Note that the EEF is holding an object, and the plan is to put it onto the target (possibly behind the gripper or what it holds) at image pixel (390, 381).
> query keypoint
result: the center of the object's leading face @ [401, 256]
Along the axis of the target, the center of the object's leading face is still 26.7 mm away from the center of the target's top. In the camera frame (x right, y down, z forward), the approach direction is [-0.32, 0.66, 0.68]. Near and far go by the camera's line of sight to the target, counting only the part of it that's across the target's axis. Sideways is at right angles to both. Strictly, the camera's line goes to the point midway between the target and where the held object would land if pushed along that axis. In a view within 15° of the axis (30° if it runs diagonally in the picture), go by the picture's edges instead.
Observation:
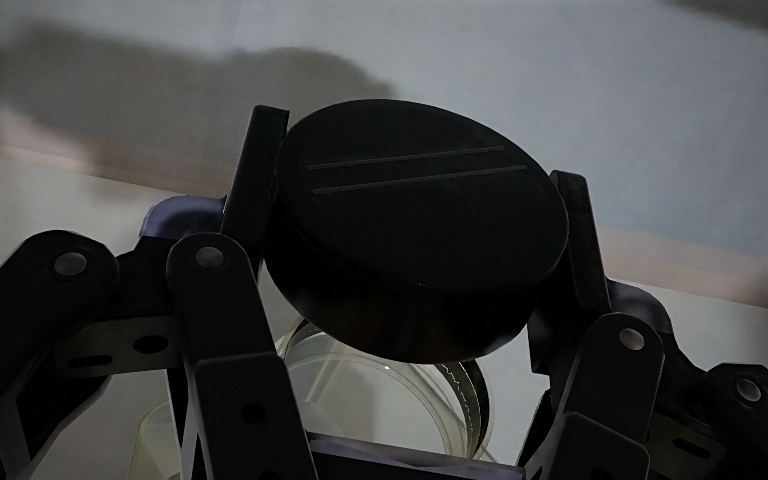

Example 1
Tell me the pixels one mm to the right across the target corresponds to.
4.7

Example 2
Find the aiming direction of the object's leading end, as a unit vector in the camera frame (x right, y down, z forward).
[-0.23, 0.74, 0.64]

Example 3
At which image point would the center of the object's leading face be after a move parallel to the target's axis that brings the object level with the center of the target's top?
[360, 335]

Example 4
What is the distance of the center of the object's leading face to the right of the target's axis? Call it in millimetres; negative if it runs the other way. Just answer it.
-10.4

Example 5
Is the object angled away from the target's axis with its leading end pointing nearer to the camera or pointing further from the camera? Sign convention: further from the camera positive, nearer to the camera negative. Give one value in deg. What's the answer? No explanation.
-2.1

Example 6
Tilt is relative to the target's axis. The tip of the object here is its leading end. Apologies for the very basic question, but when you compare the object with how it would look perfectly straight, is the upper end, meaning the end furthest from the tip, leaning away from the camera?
Yes

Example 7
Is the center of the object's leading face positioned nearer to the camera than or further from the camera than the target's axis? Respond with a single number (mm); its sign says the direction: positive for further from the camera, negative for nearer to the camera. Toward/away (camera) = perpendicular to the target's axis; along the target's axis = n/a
7.0

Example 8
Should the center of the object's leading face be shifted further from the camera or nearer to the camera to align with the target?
nearer

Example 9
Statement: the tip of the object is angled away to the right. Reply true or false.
true

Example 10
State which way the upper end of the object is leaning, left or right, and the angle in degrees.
Left, 6.9 degrees

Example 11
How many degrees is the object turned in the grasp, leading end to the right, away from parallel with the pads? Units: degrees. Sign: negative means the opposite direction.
0.2

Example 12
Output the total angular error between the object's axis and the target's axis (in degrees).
7.3 degrees
